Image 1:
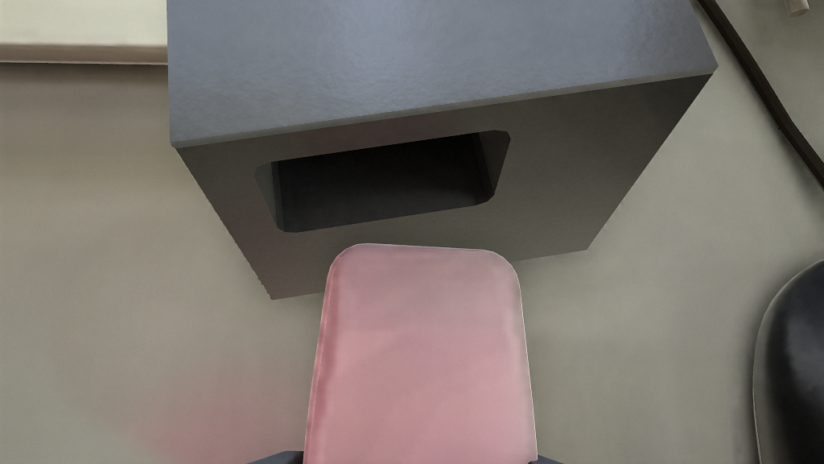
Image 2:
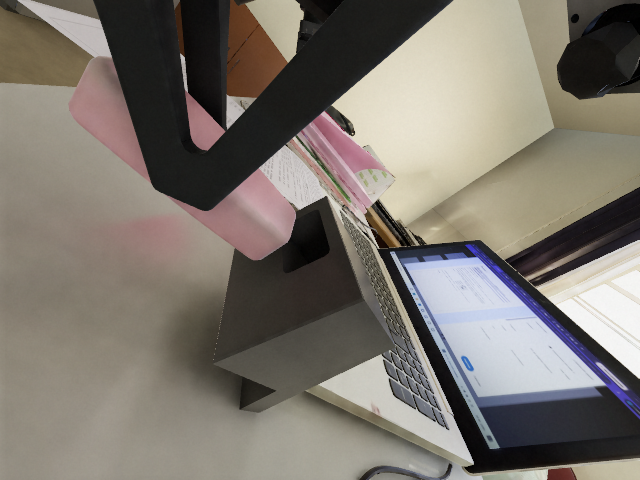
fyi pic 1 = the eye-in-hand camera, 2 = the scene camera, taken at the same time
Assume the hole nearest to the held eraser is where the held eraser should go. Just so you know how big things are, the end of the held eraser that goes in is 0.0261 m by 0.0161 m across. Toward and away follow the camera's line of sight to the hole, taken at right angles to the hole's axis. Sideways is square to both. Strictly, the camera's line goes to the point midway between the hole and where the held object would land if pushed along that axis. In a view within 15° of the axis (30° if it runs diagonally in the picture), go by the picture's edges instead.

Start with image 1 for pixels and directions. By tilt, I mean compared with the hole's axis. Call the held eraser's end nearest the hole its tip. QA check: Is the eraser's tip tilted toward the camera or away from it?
The tip is tilted 10° toward the camera.
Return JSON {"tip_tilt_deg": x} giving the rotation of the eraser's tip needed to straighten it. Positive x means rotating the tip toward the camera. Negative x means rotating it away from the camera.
{"tip_tilt_deg": -10}
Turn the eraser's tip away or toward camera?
away
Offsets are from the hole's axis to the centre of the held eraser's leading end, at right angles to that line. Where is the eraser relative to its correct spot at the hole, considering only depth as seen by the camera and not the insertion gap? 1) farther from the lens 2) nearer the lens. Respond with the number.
1
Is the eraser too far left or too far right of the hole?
right
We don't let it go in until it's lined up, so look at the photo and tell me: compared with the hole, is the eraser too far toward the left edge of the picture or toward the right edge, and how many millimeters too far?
Toward the right edge, 2.2 mm
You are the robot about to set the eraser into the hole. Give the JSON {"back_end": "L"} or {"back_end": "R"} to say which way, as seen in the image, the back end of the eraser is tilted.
{"back_end": "L"}
